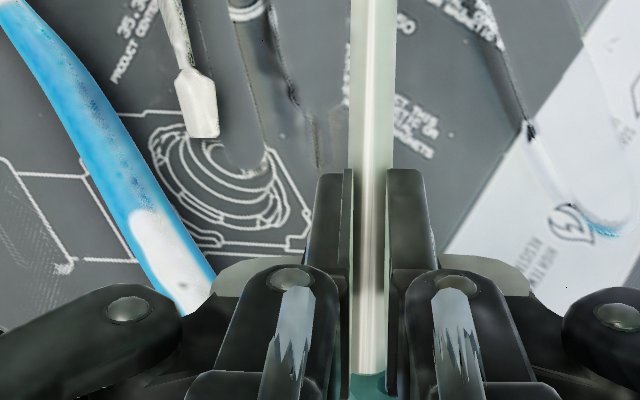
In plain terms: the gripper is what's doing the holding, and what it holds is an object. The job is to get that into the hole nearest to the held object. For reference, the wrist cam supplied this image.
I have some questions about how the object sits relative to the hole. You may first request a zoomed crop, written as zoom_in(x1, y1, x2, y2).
zoom_in(250, 190, 460, 400)
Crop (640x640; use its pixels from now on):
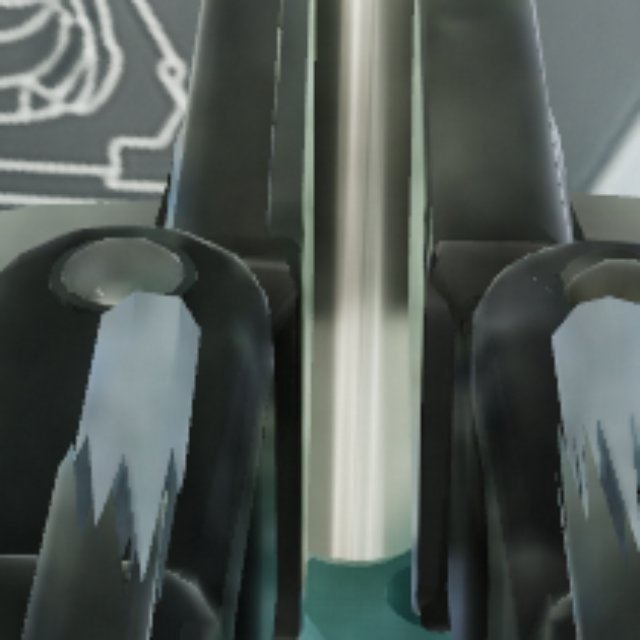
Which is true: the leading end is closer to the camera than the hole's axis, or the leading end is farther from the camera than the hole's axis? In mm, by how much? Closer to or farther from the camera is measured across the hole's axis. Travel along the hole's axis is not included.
Farther, 2 mm
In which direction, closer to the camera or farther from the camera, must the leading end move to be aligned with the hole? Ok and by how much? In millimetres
Closer, 2 mm
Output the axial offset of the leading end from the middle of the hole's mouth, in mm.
2 mm
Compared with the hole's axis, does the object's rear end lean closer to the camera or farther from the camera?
Farther
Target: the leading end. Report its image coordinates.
[352, 546]
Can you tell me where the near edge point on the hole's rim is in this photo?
[464, 636]
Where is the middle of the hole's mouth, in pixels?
[464, 595]
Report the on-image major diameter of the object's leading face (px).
130 px
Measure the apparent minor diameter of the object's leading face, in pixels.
50 px
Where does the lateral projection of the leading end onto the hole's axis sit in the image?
[465, 564]
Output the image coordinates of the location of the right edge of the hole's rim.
[544, 599]
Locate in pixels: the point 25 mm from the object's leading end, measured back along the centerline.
[361, 143]
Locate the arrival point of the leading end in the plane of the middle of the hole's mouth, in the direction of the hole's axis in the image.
[351, 577]
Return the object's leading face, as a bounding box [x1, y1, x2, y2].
[287, 522, 417, 571]
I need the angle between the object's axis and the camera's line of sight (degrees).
68.1 degrees
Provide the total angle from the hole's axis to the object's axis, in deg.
5.5 degrees
